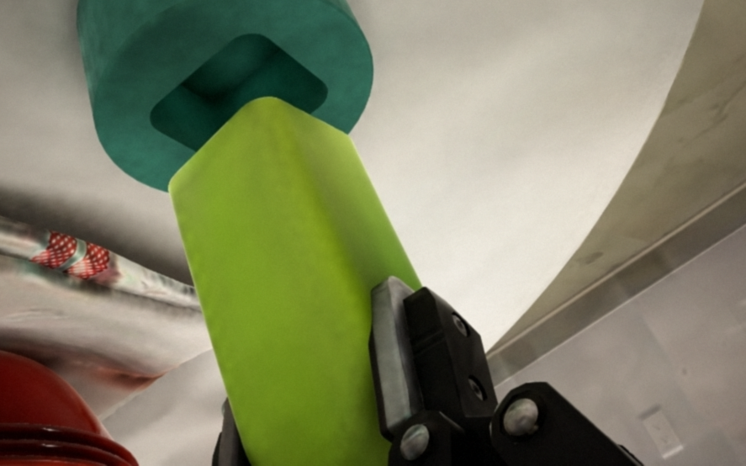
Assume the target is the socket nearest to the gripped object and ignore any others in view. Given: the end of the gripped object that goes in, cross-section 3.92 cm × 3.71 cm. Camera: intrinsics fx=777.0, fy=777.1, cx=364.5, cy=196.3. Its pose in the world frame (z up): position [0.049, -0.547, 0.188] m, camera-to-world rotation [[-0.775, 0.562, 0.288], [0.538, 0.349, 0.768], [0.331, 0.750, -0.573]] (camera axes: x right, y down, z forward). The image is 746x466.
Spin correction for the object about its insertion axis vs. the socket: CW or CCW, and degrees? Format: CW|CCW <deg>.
CW 7

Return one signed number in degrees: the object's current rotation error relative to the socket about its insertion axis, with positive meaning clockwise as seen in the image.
-7

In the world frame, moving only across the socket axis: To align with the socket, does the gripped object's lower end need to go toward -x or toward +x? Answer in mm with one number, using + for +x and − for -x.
+1

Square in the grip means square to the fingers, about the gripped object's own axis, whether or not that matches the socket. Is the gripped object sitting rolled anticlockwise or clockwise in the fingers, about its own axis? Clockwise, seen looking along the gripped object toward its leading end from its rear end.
Anticlockwise

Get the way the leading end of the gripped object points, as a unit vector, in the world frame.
[0.01, -0.01, -1.00]

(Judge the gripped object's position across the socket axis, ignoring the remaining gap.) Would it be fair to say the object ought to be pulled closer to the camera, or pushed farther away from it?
pushed

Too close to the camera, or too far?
Too close.

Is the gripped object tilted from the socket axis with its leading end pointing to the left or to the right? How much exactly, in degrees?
1 deg left

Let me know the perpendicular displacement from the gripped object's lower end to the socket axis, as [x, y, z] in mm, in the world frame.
[0.6, 1.4, 0.0]

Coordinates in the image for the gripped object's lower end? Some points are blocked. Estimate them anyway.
[261, 164]

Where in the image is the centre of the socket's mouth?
[241, 105]

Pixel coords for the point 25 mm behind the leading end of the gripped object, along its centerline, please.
[289, 240]

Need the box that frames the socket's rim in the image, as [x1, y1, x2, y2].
[138, 23, 337, 173]

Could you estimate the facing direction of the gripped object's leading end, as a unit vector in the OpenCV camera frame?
[-0.34, -0.75, 0.57]

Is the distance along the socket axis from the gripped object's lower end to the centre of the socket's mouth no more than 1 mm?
No

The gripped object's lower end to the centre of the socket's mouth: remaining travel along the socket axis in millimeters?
23 mm

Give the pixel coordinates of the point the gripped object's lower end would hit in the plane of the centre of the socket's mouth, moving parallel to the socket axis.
[239, 102]

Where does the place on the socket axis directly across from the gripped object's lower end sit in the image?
[263, 167]
